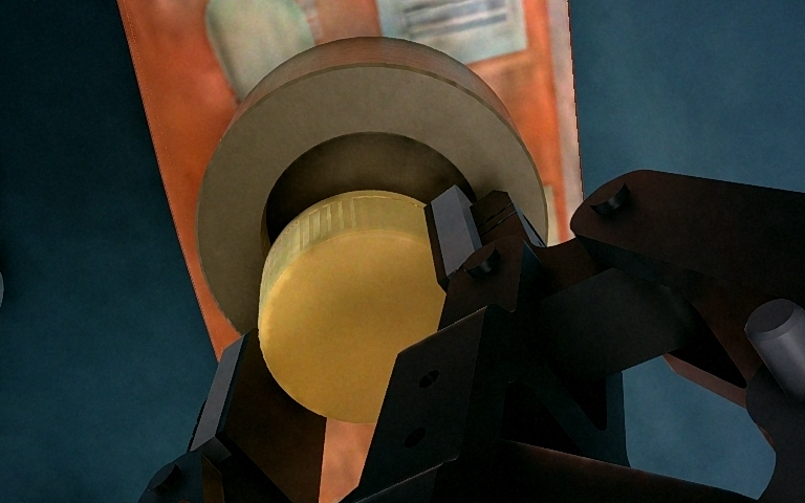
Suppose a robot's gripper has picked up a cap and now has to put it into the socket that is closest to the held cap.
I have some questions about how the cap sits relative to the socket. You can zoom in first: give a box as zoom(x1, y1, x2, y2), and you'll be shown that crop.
zoom(170, 73, 600, 503)
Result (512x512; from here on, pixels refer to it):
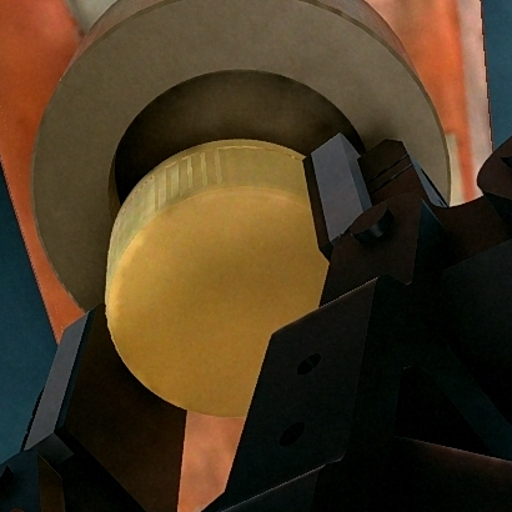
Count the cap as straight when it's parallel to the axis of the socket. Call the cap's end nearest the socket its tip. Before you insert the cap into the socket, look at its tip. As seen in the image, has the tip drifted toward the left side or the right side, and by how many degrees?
The left side, 4 degrees
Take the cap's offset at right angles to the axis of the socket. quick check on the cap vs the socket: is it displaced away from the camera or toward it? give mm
away from the camera, 9 mm
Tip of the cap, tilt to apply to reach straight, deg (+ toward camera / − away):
-2°
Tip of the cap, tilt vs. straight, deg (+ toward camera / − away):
2°
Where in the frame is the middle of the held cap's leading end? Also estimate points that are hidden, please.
(236, 255)
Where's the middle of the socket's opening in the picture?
(241, 198)
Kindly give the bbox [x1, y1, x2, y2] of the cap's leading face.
[109, 138, 360, 362]
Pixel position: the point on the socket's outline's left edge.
(107, 196)
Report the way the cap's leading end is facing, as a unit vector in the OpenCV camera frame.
[-0.09, -0.42, 0.90]
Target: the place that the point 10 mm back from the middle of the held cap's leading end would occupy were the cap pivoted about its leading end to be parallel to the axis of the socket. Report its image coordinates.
(235, 284)
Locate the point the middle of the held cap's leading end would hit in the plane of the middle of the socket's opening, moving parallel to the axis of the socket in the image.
(236, 247)
